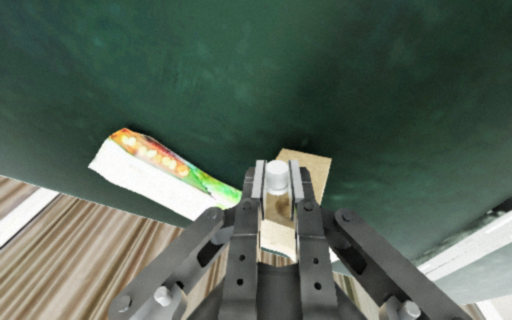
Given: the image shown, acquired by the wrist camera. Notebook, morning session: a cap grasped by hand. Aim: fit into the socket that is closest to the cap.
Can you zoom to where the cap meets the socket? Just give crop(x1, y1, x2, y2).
crop(230, 140, 330, 240)
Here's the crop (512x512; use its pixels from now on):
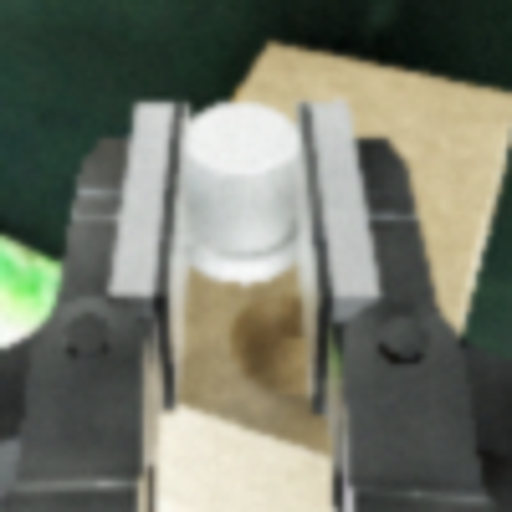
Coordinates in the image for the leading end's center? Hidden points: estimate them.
(239, 236)
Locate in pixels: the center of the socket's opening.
(291, 341)
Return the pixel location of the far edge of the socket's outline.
(292, 293)
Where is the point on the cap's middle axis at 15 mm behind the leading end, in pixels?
(241, 157)
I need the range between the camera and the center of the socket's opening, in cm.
17.3 cm
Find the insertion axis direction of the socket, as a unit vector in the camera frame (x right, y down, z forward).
[0.05, 0.78, 0.63]
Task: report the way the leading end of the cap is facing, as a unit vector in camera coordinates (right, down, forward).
[0.05, 0.79, 0.62]
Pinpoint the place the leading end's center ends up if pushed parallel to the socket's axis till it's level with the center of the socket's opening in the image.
(237, 352)
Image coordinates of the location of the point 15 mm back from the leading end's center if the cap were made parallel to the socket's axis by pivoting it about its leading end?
(240, 158)
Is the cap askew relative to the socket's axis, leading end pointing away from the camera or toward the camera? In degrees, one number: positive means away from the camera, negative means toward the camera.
-1
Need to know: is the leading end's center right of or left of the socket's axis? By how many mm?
Left, 8 mm
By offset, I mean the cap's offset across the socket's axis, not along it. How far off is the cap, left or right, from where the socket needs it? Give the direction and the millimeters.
8 mm left
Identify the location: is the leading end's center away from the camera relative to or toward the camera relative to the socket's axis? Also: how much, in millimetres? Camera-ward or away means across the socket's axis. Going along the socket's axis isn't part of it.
Toward, 3 mm
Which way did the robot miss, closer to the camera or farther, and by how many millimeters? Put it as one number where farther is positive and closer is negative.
-3 mm
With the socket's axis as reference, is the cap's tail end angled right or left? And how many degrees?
0°
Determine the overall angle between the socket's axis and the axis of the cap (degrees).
1°
